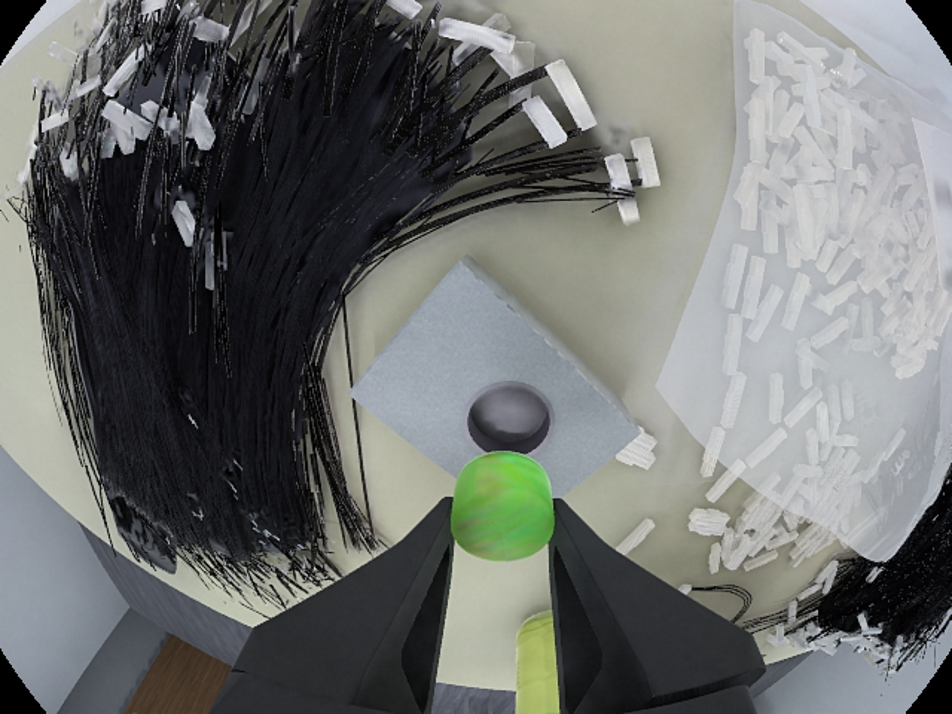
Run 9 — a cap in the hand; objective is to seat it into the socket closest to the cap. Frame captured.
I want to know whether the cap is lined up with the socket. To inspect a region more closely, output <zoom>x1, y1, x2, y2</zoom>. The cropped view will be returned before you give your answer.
<zoom>360, 310, 590, 540</zoom>
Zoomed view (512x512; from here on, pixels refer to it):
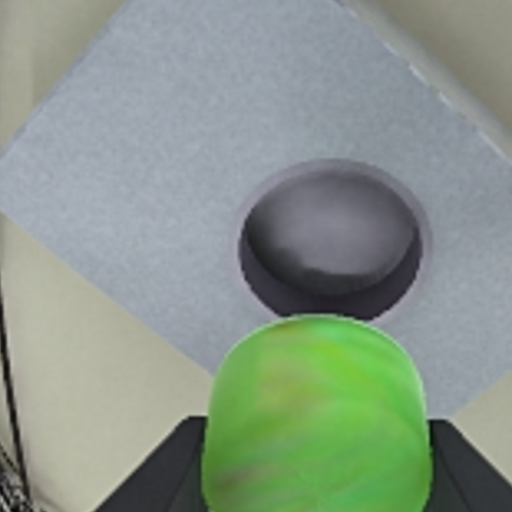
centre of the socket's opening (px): [330, 253]
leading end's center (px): [316, 397]
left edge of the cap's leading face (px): [211, 397]
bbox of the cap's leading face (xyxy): [212, 312, 422, 470]
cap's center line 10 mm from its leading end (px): [316, 445]
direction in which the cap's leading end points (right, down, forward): [0.06, -0.36, 0.93]
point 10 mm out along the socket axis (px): [331, 284]
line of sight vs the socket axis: 30 degrees
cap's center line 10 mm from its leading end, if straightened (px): [316, 444]
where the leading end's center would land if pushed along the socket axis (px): [317, 283]

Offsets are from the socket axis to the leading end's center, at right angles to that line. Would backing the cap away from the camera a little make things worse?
Yes

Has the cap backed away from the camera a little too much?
Yes

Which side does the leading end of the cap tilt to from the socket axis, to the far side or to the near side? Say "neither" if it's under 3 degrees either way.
neither

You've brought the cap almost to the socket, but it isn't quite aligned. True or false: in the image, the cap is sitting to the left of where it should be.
True

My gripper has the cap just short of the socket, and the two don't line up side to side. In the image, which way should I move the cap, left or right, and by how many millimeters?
Right, 2 mm
